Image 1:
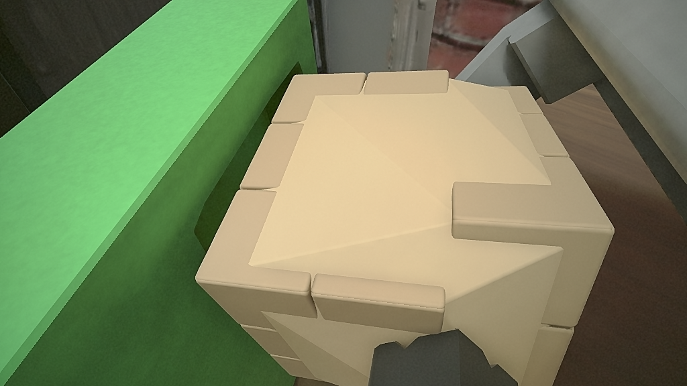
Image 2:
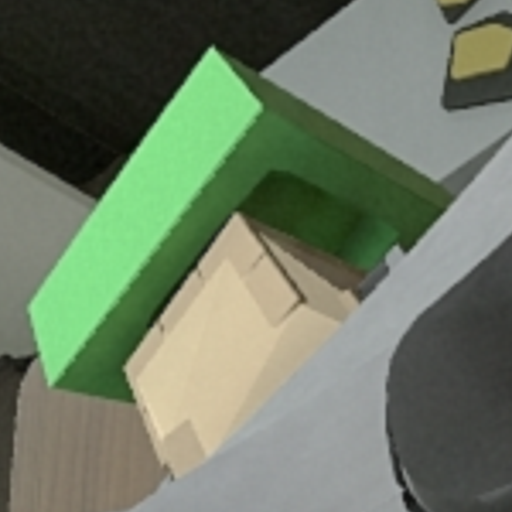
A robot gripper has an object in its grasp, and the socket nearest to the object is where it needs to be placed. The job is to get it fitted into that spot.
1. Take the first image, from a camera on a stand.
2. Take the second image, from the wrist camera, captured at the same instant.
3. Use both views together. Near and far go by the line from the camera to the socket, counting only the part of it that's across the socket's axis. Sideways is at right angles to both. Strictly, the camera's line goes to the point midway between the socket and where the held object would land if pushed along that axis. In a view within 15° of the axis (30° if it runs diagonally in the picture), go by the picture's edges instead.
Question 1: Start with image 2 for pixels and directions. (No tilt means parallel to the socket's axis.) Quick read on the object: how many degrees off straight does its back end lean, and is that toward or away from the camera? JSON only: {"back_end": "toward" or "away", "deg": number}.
{"back_end": "toward", "deg": 5.8}
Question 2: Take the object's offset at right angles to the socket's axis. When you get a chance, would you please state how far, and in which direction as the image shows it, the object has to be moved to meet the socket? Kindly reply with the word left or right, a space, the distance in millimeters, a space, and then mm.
right 12.3 mm
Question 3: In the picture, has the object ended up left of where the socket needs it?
Yes
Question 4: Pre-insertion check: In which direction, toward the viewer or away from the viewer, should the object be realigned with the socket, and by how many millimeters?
Toward the viewer, 0.7 mm
